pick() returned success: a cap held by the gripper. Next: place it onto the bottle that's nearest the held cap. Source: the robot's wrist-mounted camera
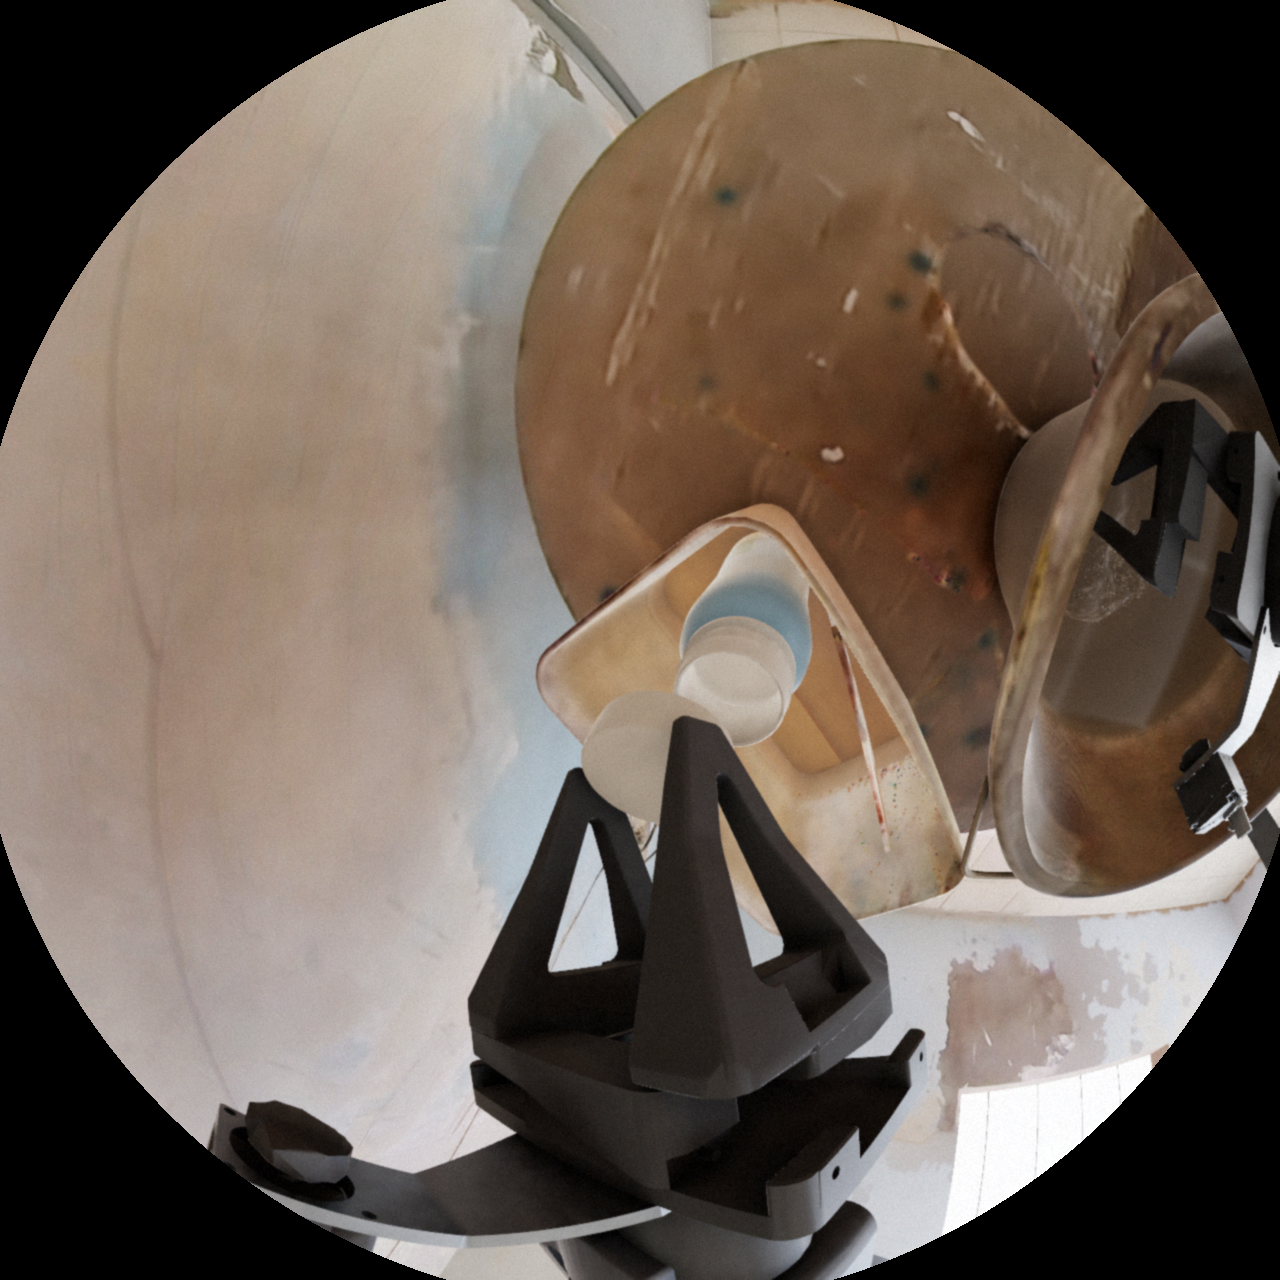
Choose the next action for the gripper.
Swing the cap's rear end 3° left and 6° toward the camera, pivoting on its leading end. Shift the cap 12.7 mm right and 11.9 mm toward the camera. Then push it straight on.
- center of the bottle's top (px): (728, 702)
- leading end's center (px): (664, 745)
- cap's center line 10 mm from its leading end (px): (654, 771)
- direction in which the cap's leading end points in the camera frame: [0.30, -0.53, 0.79]
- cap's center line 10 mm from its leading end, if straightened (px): (653, 767)
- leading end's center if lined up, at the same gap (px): (718, 732)
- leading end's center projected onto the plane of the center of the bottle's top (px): (678, 716)
